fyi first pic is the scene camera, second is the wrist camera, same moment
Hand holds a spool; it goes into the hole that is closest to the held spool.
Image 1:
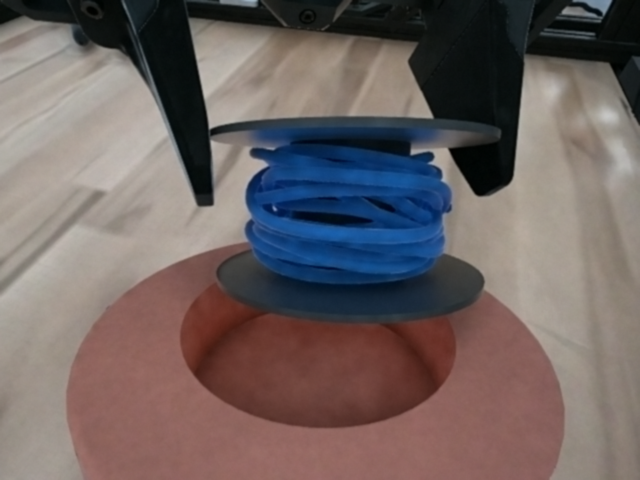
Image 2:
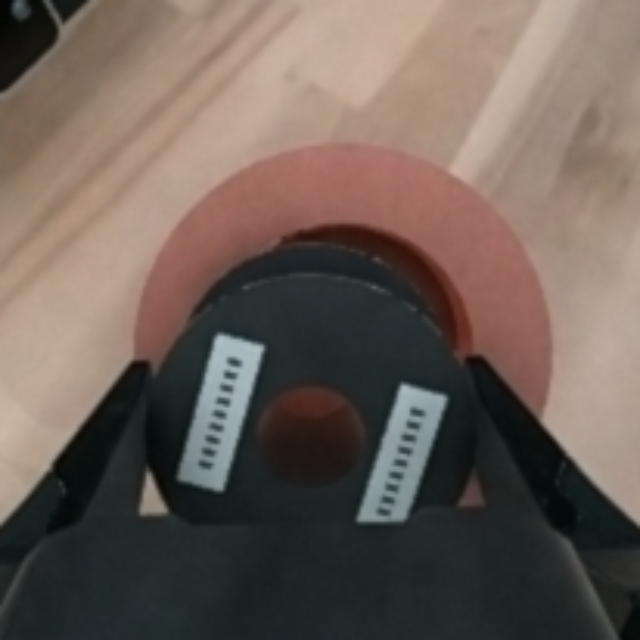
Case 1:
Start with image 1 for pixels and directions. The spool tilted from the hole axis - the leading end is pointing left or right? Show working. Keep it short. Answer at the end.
Leading end at (346, 269)
30 mm back along its center line: (349, 161)
If it were straight, that would be at (355, 163)
The difference has a component of 6.1 px left
At about 3.87 px/mm, that's 6.1 / 3.87 = 1.6 mm
Its tail end leans asin(1.6 / 30) = 3° that way, so its leading end points right
=> Right

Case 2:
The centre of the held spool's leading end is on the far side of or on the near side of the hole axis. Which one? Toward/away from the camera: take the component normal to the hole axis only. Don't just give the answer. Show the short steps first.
Leading end at (346, 269), hole at (319, 314)
Gap along the axis ≈ 10.9 mm
Pushed straight in, it lands at (343, 302)
Its miss has a component of 13.3 px to the far side
Scale that way ≈ 1.94 px/mm
Offset = 13.3 / 1.94 = 6.9 mm
=> Far side

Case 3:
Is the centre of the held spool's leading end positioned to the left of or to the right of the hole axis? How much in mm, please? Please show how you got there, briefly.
Leading end at (346, 269), hole at (319, 314)
Gap along the axis ≈ 10.9 mm
Pushed straight in, it lands at (343, 302)
Its miss has a component of 23.7 px right
Scale that way ≈ 3.49 px/mm
Offset = 23.7 / 3.49 = 6.8 mm
=> Right, 6.8 mm

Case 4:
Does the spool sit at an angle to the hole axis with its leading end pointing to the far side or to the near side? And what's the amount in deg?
Near side, 11 degrees
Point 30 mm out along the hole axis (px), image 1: (325, 211)
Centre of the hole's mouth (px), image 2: (343, 353)
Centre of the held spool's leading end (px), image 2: (312, 376)
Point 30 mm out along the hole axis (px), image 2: (348, 371)
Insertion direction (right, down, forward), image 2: [0.00, 0.00, 1.00]
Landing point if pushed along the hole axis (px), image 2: (312, 369)
